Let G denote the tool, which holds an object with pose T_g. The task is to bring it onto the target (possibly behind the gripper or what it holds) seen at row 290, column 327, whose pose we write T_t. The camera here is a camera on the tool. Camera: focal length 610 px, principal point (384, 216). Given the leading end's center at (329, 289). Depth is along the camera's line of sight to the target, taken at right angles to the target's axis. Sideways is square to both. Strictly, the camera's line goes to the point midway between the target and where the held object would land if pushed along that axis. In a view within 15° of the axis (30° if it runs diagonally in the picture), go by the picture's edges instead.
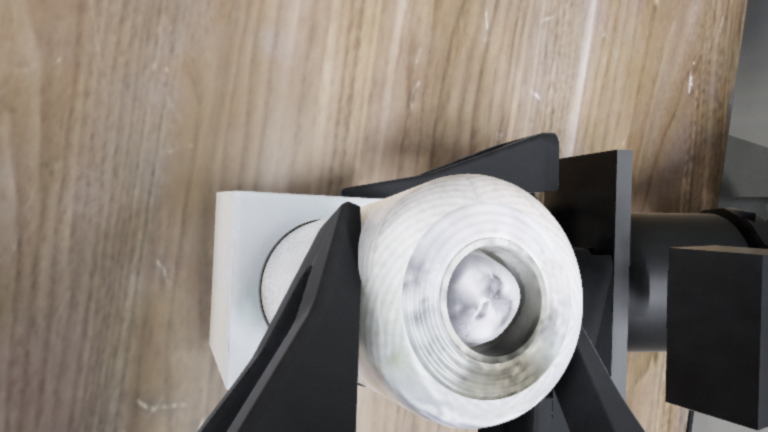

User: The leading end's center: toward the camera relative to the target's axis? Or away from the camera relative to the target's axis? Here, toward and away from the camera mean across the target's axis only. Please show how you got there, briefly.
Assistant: Leading end at (329, 289), target at (327, 290)
Gap along the axis ≈ 3.3 mm
Pushed straight on, it lands at (326, 287)
Its miss has a component of 2.6 px toward the camera
Scale that way ≈ 2.77 px/mm
Offset = 2.6 / 2.77 = 0.9 mm
Final answer: Toward

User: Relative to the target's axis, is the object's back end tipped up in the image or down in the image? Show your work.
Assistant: Leading end at (329, 289)
50 mm back along its center line: (384, 292)
If it were straight, that would be at (379, 316)
The difference has a component of 22.9 px up in the image
At about 3.83 px/mm, that's 22.9 / 3.83 = 6.0 mm
Its back end leans asin(6.0 / 50) = 7° that way, so its leading end points down in the image
Final answer: Up
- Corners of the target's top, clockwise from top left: (234, 189), (420, 200), (410, 380), (225, 391)
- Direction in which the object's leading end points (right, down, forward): [-0.38, 0.09, 0.92]
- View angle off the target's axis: 18°
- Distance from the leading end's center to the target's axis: 1.1 mm
